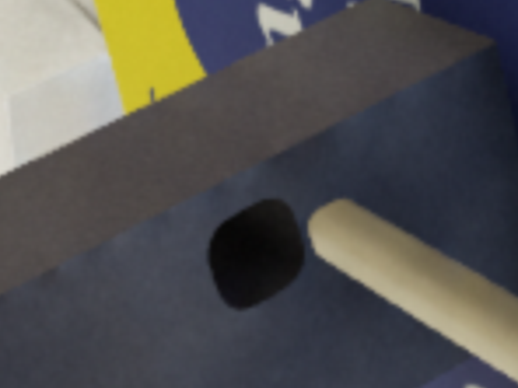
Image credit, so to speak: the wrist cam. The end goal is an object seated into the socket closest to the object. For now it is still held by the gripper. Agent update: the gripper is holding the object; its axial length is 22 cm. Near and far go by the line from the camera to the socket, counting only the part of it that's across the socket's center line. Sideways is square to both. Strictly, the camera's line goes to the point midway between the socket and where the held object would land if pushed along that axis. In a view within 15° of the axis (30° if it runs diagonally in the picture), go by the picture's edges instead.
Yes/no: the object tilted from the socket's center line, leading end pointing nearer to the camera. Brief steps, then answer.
Leading end at [334, 227]
20 mm back along its center line: [447, 296]
If it were straight, that would be at [466, 301]
The difference has a component of 17.5 px nearer to the camera
At about 8.87 px/mm, that's 17.5 / 8.87 = 2.0 mm
Its back end leans asin(2.0 / 20) = 6° that way, so its leading end points further from the camera
Answer: no
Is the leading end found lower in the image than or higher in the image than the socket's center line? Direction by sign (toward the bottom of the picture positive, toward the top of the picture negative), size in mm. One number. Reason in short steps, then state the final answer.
Leading end at [334, 227], socket at [256, 254]
Gap along the axis ≈ 8.2 mm
Pushed straight in, it lands at [287, 201]
Its miss has a component of 61.0 px toward the top of the picture
Scale that way ≈ 10.54 px/mm
Offset = 61.0 / 10.54 = 5.8 mm
Answer: -5.8
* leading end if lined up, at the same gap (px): [303, 282]
